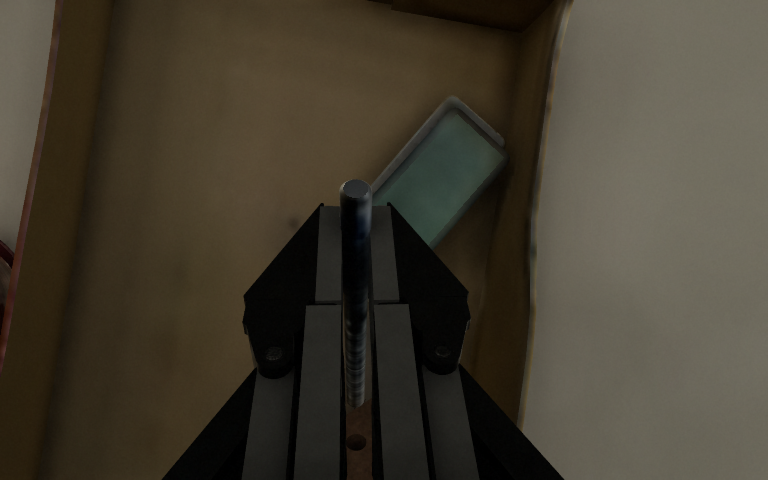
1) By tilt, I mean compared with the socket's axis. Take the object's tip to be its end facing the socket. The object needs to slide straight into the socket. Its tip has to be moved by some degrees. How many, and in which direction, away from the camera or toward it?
21 degrees, toward the camera.
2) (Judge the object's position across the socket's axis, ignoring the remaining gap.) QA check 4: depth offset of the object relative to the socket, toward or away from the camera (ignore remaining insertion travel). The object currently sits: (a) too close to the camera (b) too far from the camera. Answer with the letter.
b
